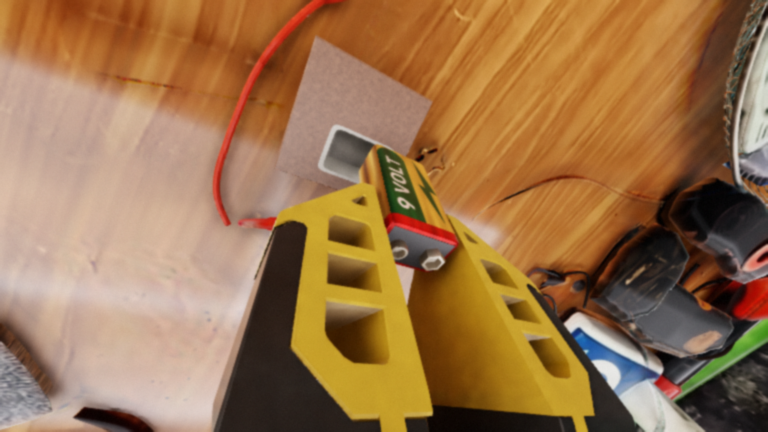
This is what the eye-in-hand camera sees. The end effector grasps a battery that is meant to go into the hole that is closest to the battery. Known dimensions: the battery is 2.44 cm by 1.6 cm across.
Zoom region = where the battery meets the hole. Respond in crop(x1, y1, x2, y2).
crop(300, 100, 500, 300)
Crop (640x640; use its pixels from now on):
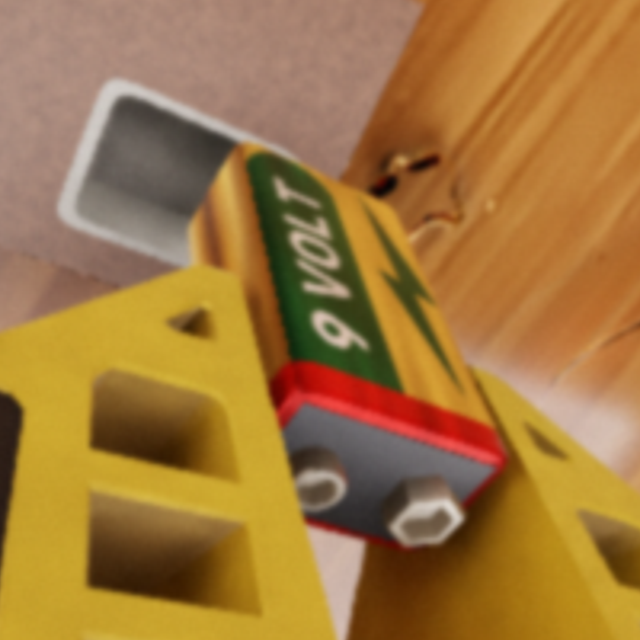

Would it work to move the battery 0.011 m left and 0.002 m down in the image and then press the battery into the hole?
Not yet. Tilt the battery's tail end 6.9 degrees right and 13.4 degrees up in the image, pivoting on its leading end. Then make that move, and slide it straight in.

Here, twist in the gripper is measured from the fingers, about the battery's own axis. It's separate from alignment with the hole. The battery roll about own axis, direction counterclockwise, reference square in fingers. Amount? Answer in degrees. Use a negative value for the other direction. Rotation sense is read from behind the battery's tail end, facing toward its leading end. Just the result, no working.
-1.6

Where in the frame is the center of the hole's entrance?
x=181, y=189

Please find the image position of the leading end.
x=292, y=222

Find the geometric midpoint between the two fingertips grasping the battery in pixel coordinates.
x=314, y=349

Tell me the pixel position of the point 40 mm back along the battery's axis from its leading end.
x=354, y=440

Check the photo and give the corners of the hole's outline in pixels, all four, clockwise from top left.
x=118, y=88, x=290, y=163, x=237, y=277, x=69, y=216

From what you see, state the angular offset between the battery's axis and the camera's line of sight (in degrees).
32.6 degrees

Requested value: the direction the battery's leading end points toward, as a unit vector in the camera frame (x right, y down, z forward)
[-0.13, -0.65, 0.75]

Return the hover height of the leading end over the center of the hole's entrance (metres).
0.024 m

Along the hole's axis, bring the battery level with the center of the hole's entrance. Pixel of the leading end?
x=248, y=174

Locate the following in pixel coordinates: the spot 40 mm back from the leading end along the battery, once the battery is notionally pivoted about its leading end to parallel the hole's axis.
x=414, y=354
